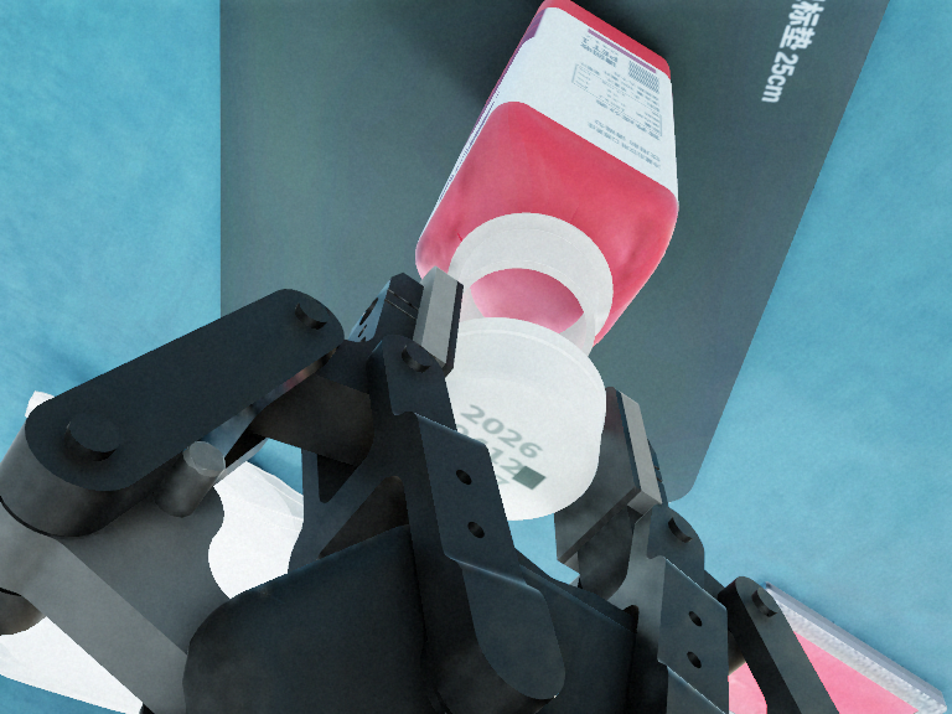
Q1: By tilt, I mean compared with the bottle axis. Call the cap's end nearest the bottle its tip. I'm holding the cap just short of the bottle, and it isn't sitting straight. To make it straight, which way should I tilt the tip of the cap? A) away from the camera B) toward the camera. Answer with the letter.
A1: A

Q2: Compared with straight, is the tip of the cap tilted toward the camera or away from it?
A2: The tip is tilted 7° toward the camera.
